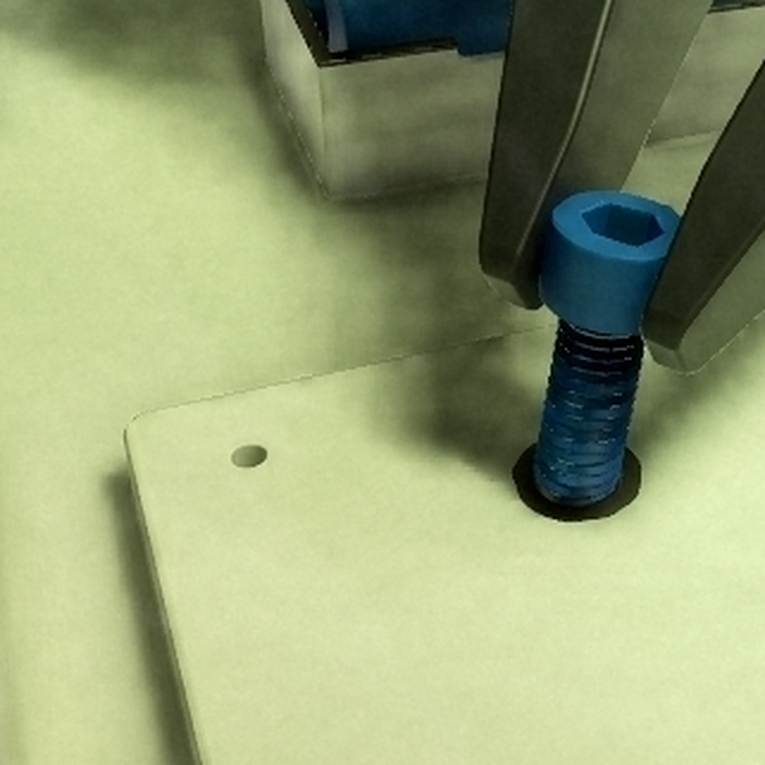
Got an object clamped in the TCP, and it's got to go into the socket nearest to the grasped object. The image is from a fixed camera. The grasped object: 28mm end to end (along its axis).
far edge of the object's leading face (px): (575, 452)
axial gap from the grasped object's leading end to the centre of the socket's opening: 2.0 mm
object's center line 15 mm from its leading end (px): (599, 347)

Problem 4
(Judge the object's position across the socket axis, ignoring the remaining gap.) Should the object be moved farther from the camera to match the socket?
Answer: Yes

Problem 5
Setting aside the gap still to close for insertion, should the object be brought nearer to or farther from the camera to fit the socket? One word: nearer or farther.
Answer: farther
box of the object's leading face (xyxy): [531, 452, 617, 505]

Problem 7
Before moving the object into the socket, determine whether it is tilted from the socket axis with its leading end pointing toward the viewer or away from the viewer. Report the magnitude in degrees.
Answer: 7° toward

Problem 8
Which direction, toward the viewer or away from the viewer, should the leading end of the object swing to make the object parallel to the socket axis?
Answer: away
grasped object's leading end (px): (575, 478)

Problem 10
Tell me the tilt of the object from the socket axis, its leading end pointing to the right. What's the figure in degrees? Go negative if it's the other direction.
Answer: -8
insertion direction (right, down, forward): [-0.09, 0.82, 0.56]
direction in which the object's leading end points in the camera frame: [-0.21, 0.87, 0.44]
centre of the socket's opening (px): (578, 474)
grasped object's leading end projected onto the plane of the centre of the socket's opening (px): (574, 493)
